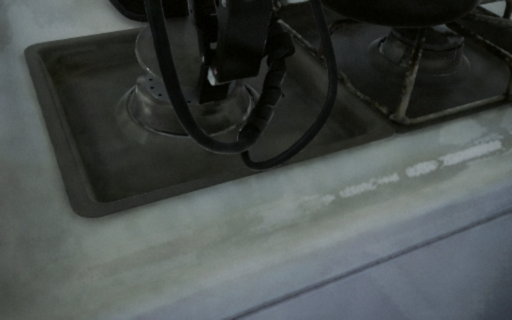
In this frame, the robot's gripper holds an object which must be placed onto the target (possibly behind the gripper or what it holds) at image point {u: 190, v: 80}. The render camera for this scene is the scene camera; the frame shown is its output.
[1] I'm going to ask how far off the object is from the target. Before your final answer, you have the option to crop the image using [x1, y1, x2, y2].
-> [90, 0, 280, 190]
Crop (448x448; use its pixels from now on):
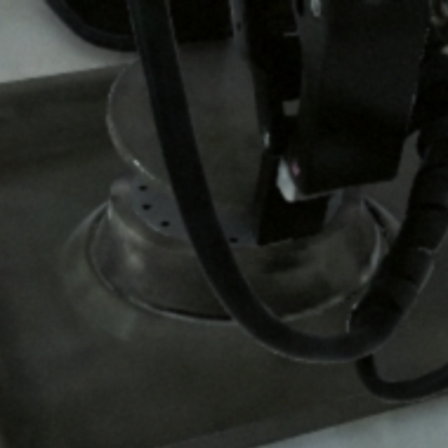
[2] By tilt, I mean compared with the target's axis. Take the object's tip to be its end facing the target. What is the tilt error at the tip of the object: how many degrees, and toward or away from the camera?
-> 13° away from the camera
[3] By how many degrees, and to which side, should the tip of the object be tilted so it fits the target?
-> 8° to the right
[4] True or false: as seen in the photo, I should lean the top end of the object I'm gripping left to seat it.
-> True
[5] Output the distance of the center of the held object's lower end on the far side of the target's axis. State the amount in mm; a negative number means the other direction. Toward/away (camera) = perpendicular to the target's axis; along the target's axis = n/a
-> +13
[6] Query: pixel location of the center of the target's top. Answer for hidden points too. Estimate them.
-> [237, 188]
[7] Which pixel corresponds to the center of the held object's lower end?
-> [237, 127]
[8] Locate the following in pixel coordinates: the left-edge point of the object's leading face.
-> [107, 114]
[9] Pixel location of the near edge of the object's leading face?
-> [235, 218]
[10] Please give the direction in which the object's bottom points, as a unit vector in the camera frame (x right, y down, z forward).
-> [-0.21, 0.61, 0.76]
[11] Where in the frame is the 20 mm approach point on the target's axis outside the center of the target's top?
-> [235, 132]
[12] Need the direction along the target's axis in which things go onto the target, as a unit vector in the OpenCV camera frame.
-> [-0.05, 0.78, 0.63]
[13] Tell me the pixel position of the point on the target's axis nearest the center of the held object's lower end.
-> [236, 148]
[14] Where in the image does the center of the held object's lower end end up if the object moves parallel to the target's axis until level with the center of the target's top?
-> [238, 168]
